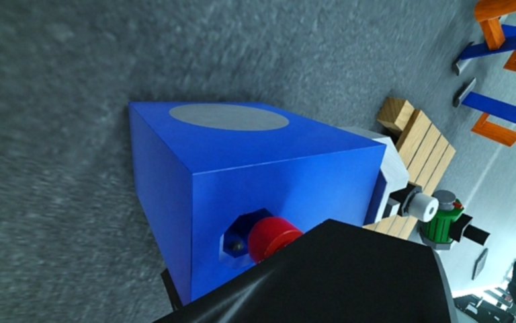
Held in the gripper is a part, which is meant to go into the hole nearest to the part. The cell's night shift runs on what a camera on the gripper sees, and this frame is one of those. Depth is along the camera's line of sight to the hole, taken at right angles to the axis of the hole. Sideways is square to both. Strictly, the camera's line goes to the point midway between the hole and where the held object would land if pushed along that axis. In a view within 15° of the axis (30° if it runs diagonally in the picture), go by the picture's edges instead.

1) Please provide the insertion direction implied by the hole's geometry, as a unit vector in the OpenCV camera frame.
[-0.55, -0.35, 0.76]
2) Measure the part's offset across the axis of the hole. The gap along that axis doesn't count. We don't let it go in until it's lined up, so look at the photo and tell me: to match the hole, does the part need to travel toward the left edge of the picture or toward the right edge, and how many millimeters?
Toward the left edge, 4.6 mm
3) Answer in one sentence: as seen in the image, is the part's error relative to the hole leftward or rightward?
Its error is rightward.
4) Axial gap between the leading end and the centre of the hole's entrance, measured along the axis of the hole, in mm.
4.1 mm
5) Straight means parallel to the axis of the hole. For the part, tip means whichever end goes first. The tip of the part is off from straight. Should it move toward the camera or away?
toward
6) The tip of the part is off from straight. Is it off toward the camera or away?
away
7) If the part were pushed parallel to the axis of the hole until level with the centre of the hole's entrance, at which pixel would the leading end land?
(257, 227)
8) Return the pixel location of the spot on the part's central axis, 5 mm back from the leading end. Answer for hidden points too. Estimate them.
(273, 242)
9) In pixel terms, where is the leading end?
(264, 234)
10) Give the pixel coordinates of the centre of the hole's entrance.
(249, 239)
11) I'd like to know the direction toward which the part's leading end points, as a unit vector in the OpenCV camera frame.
[-0.49, -0.28, 0.83]
